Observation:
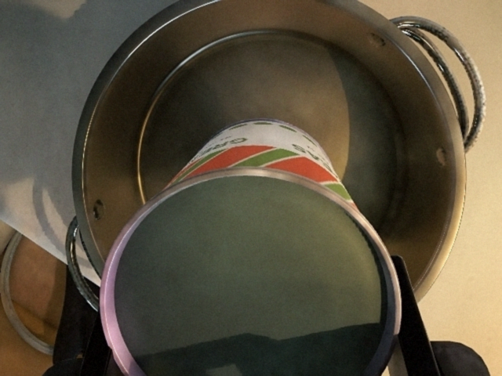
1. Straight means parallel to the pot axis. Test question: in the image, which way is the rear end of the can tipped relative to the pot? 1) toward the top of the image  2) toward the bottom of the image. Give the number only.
2
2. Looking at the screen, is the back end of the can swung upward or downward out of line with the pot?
downward
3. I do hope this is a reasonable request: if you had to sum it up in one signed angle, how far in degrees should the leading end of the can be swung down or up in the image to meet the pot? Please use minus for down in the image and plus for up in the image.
-6.3°
